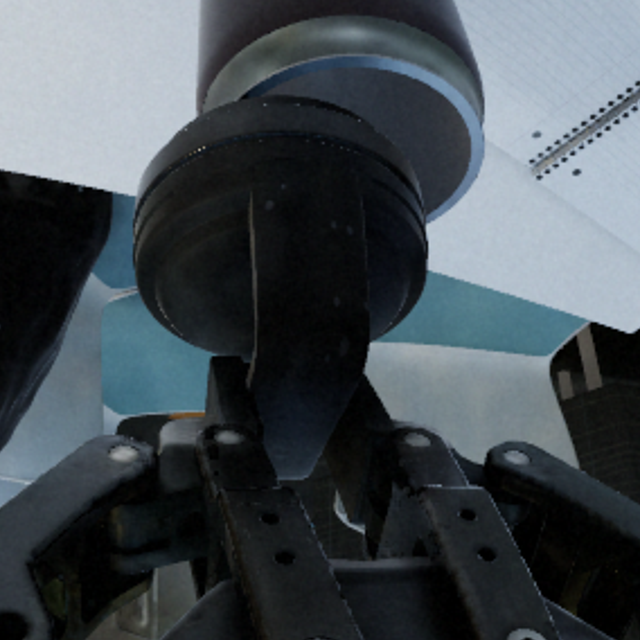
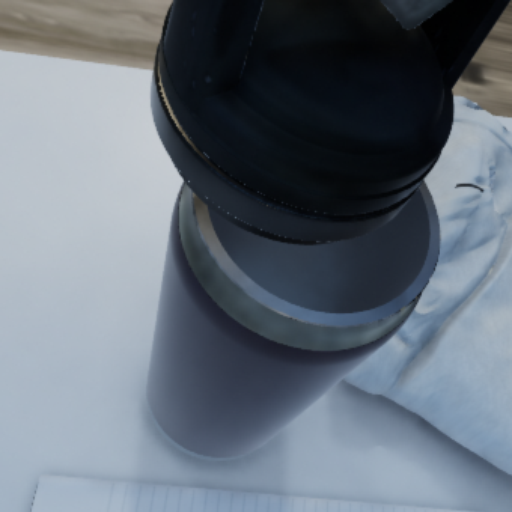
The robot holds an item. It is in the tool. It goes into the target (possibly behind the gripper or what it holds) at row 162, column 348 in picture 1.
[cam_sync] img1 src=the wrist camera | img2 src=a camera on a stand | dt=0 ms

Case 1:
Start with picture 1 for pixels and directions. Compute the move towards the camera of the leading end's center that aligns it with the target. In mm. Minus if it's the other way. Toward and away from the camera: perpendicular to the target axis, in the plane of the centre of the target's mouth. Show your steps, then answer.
Picture 1: leading end at [277, 193], target at [348, 162]
Picture 2: leading end at [285, 141], target at [325, 205]
Let g be the gap along the axis, d the offset away from picture 1's camera, and s the offset to the right in picture 1
s ≈ -20.5 mm
In picture 1 it looks 6.3 mm out along the axis: 0.74 g + 0.68 d + 0.04 s = 6.3
In picture 2 it looks 10.0 mm out along the axis: 0.62 g - 0.69 d - 0.37 s = 10.0
Solving: g = 7.0 mm, d = 2.8 mm
So: 2.8
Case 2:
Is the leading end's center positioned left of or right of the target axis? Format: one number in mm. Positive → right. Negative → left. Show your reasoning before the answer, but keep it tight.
Leading end at [277, 193], target at [348, 162]
Gap along the axis ≈ 7.1 mm
Pushed straight in, it lands at [276, 174]
Its miss has a component of 72.7 px left
Scale that way ≈ 3.55 px/mm
Offset = 72.7 / 3.55 = 20.5 mm
So: -20.5
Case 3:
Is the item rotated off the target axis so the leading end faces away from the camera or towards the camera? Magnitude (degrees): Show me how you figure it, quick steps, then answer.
If it were straight, the item would be seen about 49° from end-on
It's seen about 46° from end-on
Its back end leans 49 - 46 = 3° towards the camera, so its leading end points away from the camera
So: Away, 3°
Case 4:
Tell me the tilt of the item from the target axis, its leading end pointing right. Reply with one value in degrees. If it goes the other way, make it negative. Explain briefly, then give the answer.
Leading end at [277, 193]
50 mm back along its center line: [284, 344]
If it were straight, that would be at [283, 351]
The difference has a component of 1.9 px right
At about 4.15 px/mm, that's 1.9 / 4.15 = 0.5 mm
Its back end leans asin(0.5 / 50) = 1° that way, so its leading end points left
So: -1
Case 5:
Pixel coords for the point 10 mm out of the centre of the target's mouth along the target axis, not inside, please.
[352, 189]
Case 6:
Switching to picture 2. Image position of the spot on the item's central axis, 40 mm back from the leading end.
[337, 30]
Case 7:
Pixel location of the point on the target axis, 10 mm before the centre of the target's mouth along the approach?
[336, 186]
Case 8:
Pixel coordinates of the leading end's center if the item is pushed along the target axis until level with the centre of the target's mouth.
[279, 156]
